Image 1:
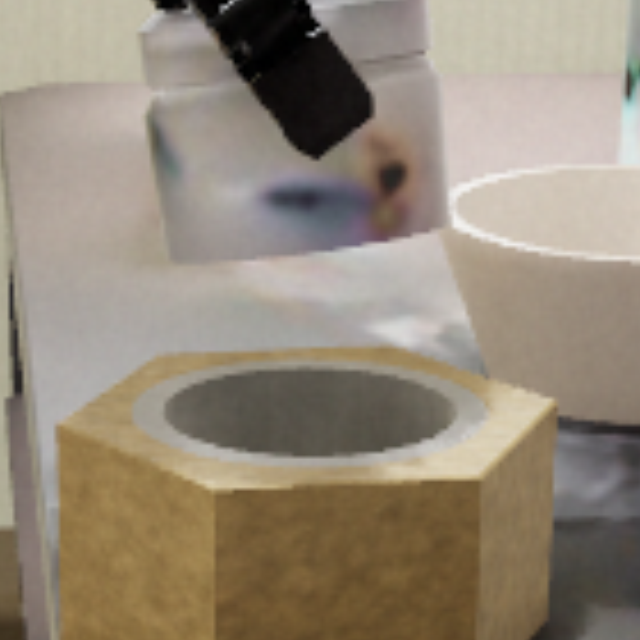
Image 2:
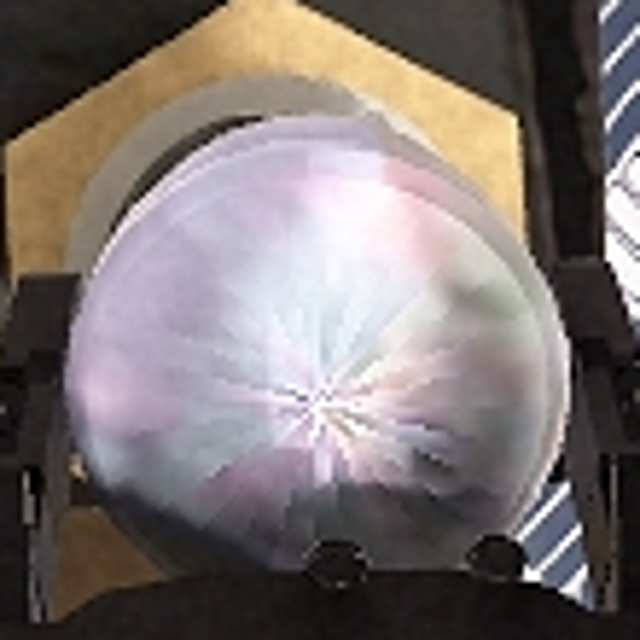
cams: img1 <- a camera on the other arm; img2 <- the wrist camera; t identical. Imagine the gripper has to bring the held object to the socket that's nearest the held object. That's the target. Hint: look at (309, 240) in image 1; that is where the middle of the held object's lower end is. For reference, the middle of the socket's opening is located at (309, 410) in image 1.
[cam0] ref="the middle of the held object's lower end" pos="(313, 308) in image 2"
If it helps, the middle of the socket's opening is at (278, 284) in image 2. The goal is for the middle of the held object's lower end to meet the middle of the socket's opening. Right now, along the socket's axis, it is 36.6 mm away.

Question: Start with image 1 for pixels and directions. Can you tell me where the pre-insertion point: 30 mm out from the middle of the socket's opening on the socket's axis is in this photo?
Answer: (311, 272)

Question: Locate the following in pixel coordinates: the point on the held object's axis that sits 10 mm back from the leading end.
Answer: (303, 192)

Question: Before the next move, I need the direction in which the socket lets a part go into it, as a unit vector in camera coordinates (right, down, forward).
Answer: [0.00, 0.91, 0.41]

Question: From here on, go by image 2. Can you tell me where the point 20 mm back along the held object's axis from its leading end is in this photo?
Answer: (315, 341)

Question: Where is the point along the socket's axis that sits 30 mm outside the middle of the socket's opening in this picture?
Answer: (310, 302)

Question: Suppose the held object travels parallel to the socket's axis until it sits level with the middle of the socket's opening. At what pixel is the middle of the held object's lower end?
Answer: (274, 286)

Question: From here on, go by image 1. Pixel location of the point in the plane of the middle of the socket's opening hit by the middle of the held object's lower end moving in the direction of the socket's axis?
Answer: (307, 409)

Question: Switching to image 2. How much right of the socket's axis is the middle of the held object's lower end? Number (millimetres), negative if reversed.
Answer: -0.7

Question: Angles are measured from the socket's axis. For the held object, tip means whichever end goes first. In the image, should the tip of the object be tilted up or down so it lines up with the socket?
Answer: down

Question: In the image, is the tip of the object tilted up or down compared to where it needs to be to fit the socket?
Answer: up

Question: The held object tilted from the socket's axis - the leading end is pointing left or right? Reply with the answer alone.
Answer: right

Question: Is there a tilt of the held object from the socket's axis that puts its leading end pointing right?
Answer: yes

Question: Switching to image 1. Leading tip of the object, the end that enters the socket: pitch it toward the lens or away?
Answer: Away
